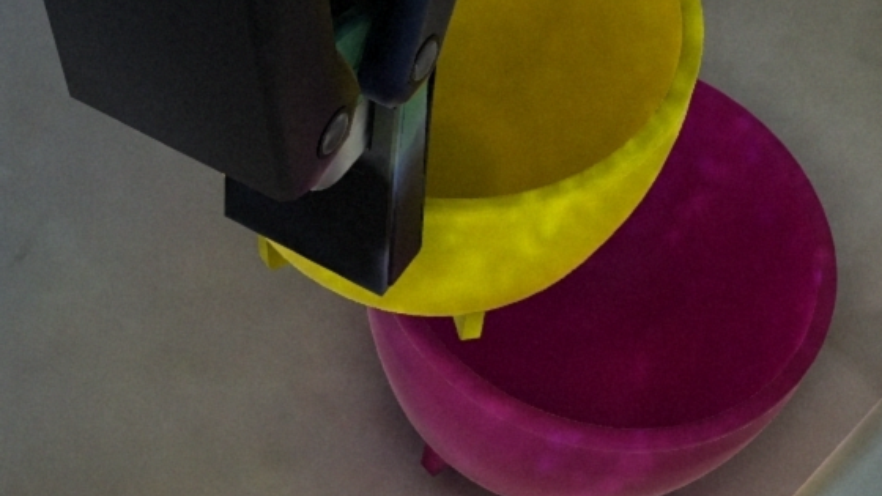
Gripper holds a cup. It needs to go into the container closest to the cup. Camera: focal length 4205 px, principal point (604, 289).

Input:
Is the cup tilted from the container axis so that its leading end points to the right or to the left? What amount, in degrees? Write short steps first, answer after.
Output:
Leading end at (425, 193)
20 mm back along its center line: (436, 88)
If it were straight, that would be at (457, 96)
The difference has a component of 22.5 px to the left
At about 8.64 px/mm, that's 22.5 / 8.64 = 2.6 mm
Its back end leans asin(2.6 / 20) = 7° that way, so its leading end points to the right
=> 7° right
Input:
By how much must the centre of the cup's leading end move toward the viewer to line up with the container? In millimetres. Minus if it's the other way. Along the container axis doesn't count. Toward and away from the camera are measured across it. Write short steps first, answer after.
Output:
Leading end at (425, 193), container at (607, 238)
Gap along the axis ≈ 9.9 mm
Pushed straight in, it lands at (410, 239)
Its miss has a component of 67.9 px toward the viewer
Scale that way ≈ 6.61 px/mm
Offset = 67.9 / 6.61 = 10.3 mm
=> -10.3
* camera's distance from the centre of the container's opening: 51.8 cm
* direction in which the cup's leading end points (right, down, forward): [-0.10, 0.59, 0.80]
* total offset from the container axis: 24.8 mm
